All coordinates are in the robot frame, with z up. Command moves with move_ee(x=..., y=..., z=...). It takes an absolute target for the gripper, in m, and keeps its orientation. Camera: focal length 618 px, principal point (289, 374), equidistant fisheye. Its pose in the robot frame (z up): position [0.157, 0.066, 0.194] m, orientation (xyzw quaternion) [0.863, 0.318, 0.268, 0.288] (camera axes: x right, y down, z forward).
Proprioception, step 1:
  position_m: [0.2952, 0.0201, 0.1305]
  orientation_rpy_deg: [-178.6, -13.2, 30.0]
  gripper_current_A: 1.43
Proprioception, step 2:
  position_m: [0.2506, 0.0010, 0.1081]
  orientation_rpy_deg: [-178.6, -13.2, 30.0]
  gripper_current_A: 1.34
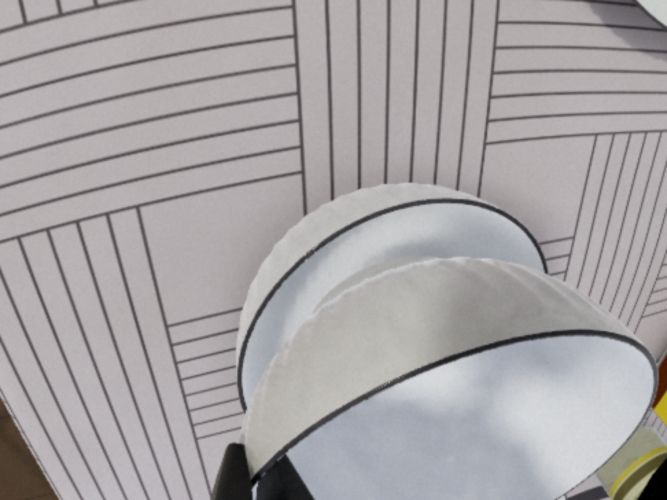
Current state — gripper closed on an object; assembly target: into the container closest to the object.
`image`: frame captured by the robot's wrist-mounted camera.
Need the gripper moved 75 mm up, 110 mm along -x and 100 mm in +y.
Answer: move_ee(x=0.1406, y=0.1010, z=0.1831)
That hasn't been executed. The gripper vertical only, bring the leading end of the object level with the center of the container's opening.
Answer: move_ee(x=0.2506, y=0.0010, z=0.1004)
